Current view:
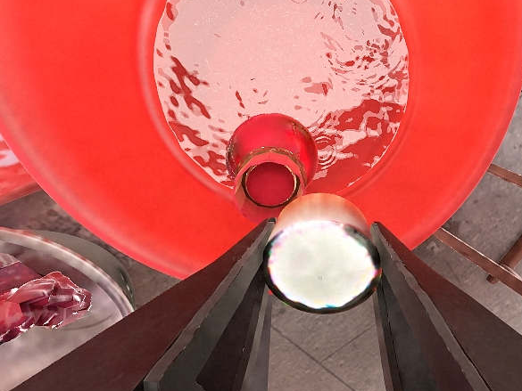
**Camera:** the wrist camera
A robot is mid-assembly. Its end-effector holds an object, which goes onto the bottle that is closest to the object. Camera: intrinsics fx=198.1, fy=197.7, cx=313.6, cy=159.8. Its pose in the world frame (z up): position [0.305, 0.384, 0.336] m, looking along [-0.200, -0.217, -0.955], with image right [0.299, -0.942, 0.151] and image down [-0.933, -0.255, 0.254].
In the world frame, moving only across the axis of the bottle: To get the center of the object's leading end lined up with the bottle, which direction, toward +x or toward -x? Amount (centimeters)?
0.52 cm +x
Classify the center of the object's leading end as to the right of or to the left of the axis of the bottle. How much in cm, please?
2.43 cm right
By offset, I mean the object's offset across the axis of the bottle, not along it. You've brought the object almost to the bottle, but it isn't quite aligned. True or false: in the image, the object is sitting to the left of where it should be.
False
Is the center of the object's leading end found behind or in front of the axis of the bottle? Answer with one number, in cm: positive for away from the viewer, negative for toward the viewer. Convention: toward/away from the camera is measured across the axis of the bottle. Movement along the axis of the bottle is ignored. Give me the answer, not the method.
1.52
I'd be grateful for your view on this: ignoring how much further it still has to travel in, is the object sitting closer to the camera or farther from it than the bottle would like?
farther
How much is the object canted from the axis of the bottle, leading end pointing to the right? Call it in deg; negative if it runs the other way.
12
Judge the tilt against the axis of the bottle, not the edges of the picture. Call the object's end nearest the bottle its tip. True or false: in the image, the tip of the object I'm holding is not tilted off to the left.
True
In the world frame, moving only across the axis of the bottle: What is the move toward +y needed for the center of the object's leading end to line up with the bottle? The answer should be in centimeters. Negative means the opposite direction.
2.82
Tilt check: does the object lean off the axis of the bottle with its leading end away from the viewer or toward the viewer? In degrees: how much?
2° toward
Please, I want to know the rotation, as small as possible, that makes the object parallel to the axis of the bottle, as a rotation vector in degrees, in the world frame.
[11, 6, 0]
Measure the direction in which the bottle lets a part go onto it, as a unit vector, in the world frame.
[0.00, 0.00, -1.00]
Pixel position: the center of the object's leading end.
(321, 234)
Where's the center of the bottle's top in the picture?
(269, 193)
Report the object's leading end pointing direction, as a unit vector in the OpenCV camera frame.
[0.06, -0.30, 0.95]
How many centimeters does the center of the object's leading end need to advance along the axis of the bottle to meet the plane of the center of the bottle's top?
2.14 cm
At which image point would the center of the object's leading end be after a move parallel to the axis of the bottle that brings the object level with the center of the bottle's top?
(314, 212)
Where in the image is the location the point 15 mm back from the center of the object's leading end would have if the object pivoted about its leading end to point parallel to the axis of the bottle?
(328, 255)
